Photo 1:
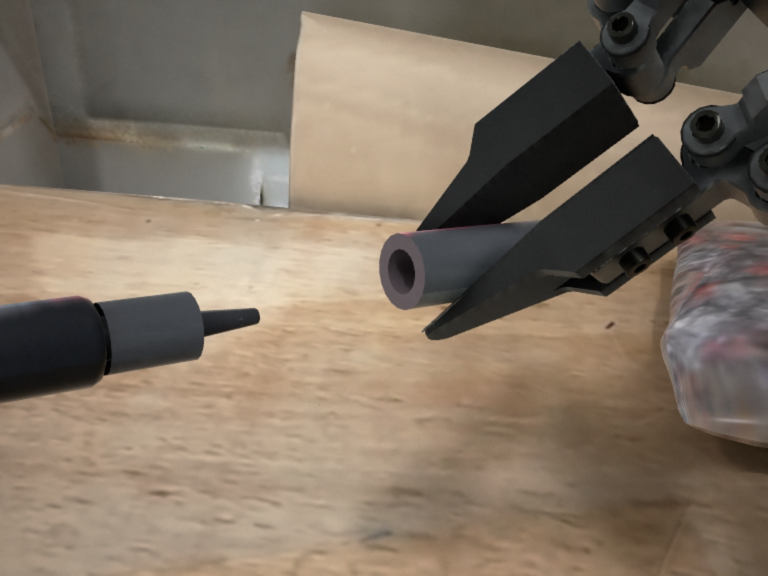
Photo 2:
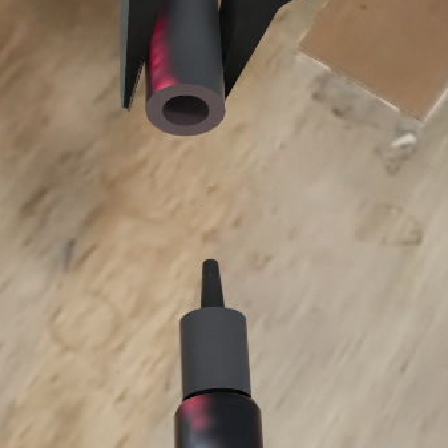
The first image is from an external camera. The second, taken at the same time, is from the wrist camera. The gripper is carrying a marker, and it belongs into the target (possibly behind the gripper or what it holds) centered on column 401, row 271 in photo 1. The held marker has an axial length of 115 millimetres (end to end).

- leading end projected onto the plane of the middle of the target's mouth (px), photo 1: (405, 294)
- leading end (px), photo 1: (257, 315)
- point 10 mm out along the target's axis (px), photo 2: (187, 151)
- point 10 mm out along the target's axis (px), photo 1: (359, 277)
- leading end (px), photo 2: (210, 262)
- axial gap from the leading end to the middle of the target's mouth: 32.6 mm
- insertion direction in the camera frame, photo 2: [-0.11, -0.86, 0.49]
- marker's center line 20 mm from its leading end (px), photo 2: (214, 362)
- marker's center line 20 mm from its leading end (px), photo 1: (146, 332)
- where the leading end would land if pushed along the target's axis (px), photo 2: (202, 121)
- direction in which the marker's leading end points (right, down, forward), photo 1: [0.82, -0.12, 0.56]
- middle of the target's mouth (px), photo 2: (185, 110)
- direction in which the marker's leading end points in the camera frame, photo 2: [-0.11, -0.87, 0.48]
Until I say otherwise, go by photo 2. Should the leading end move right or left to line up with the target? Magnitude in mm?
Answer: 3.1 mm left
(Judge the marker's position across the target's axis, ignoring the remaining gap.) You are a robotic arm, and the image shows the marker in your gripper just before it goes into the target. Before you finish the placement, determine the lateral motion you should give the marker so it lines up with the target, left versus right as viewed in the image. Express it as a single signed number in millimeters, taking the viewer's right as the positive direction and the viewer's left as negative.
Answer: -3.1 mm
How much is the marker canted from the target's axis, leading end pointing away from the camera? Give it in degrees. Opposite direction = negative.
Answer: -0.5
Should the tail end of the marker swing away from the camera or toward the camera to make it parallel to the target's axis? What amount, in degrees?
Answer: 0.5° toward
